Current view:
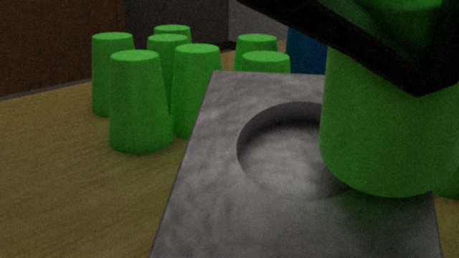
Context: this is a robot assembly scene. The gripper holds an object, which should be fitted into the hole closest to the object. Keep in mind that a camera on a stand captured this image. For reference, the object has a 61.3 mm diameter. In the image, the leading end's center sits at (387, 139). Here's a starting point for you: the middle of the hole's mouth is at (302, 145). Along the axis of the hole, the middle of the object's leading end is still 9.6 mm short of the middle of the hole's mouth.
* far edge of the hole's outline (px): (312, 102)
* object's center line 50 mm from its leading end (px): (396, 55)
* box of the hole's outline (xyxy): [236, 101, 371, 200]
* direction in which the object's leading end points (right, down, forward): [0.20, 0.64, 0.74]
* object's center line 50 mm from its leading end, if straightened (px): (410, 48)
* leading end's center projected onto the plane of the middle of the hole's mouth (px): (383, 153)

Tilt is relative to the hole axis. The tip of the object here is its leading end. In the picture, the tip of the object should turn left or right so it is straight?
left

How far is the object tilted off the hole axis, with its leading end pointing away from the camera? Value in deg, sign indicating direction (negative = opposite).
5

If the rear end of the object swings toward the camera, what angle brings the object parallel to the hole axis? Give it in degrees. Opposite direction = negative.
-5
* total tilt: 8°
